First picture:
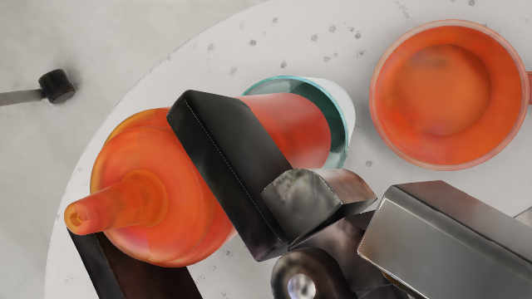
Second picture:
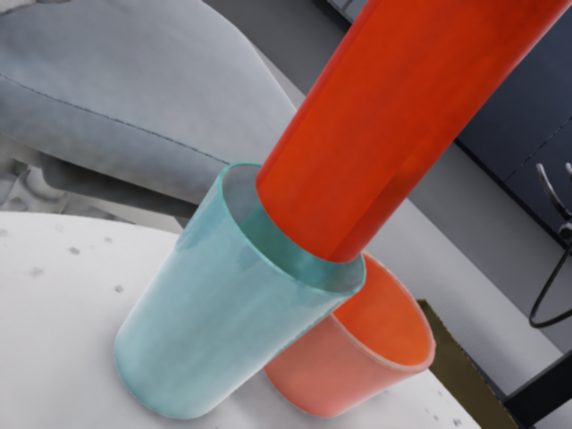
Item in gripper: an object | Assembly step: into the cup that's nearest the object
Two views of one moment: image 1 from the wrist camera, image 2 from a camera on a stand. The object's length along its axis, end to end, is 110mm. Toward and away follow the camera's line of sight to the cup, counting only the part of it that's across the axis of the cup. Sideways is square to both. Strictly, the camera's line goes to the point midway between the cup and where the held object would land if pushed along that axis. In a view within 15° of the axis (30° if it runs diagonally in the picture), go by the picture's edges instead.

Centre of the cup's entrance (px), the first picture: [284, 140]
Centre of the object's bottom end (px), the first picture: [285, 138]
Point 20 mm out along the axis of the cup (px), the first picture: [269, 149]
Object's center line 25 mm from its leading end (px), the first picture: [266, 152]
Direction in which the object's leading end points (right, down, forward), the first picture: [0.29, -0.19, 0.94]
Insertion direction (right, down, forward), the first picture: [0.29, -0.18, 0.94]
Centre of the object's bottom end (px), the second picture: [306, 215]
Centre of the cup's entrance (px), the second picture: [295, 224]
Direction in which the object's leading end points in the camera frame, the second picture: [-0.58, 0.67, 0.46]
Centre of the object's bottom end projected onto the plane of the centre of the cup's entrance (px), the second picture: [299, 223]
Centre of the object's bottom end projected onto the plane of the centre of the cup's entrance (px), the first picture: [288, 137]
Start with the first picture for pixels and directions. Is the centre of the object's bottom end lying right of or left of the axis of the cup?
Right
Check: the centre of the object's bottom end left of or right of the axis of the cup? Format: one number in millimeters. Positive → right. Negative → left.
1.4
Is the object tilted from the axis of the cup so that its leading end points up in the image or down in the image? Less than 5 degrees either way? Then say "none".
none
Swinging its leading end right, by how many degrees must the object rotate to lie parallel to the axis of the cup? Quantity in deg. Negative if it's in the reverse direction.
0
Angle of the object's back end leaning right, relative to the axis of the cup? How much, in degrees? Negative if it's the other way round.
0
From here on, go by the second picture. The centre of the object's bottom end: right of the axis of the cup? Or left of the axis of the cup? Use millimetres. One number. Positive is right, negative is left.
0.5
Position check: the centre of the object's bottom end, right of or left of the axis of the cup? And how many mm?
0.5 mm right
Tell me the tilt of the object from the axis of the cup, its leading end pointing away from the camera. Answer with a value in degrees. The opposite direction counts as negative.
1
